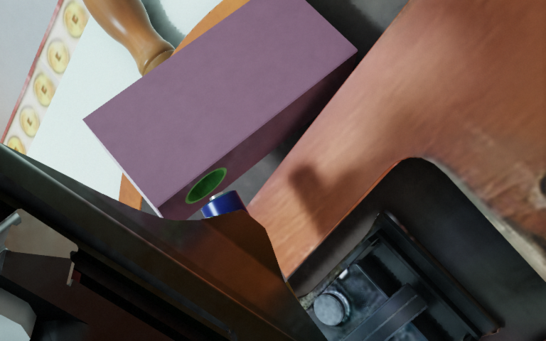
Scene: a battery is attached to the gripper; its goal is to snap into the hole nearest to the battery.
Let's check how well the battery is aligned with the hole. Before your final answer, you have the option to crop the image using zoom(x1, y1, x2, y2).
zoom(150, 150, 250, 250)
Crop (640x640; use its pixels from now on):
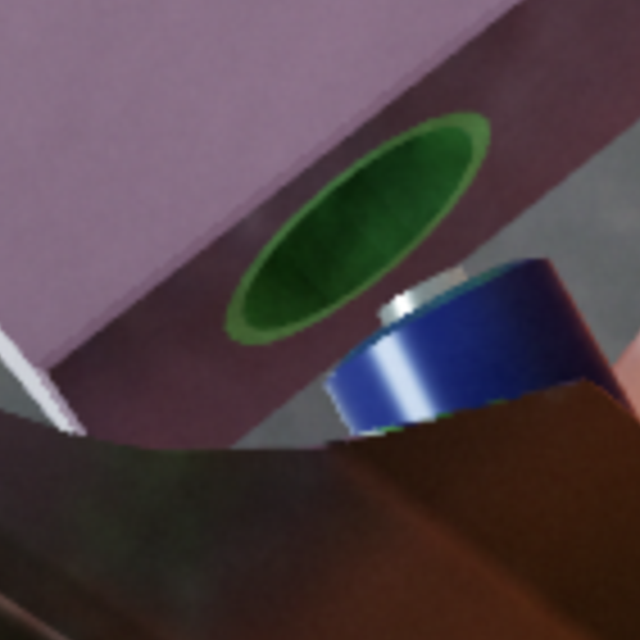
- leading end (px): [419, 290]
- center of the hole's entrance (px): [359, 229]
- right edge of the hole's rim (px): [471, 133]
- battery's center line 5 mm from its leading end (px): [463, 368]
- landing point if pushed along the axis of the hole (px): [331, 188]
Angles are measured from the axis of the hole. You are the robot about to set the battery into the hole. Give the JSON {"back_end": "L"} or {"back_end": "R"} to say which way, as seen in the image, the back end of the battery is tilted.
{"back_end": "L"}
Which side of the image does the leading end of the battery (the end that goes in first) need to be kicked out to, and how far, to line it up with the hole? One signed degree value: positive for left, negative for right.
12°
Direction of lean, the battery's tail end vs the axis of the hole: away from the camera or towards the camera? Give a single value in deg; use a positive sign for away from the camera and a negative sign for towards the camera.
11
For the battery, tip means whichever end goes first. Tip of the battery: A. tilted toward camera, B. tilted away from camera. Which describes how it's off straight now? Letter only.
A
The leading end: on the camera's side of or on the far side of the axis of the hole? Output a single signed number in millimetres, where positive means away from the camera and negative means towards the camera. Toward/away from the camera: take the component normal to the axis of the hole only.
-8.8
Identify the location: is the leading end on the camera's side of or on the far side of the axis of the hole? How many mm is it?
camera's side, 8.8 mm
